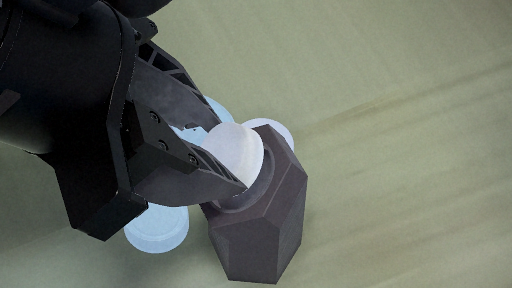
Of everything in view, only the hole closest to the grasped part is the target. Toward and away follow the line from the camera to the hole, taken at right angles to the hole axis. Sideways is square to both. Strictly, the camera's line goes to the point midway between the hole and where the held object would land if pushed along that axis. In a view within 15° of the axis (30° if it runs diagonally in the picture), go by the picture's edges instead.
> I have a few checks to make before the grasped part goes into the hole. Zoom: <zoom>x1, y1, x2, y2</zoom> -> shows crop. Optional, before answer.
<zoom>150, 80, 320, 250</zoom>
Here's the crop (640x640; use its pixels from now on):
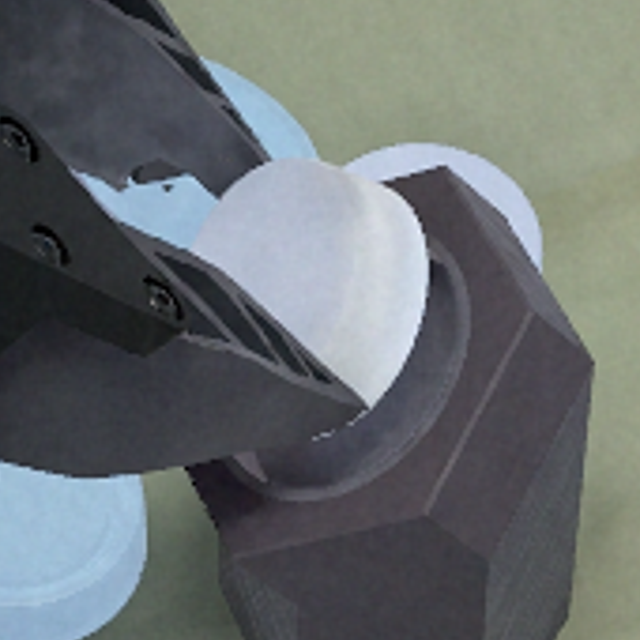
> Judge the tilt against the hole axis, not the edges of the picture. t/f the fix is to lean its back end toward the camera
true
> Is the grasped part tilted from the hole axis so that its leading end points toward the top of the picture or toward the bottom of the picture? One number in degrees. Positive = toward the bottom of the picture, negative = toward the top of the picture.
-13
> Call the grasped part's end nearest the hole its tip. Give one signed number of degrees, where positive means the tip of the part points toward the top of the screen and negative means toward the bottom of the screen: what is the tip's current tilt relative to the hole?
13
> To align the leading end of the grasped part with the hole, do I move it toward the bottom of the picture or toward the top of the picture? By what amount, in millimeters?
4.4 mm down
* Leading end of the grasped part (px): (334, 310)
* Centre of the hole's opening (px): (336, 358)
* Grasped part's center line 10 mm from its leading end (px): (274, 287)
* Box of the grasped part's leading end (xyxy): [243, 182, 429, 440]
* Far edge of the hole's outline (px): (256, 294)
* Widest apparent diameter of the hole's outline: 287 px
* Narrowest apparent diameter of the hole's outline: 209 px
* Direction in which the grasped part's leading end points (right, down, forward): [0.71, 0.29, 0.64]
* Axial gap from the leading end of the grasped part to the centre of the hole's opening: 5.0 mm
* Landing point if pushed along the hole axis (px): (357, 328)
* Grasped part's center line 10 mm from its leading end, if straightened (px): (289, 275)
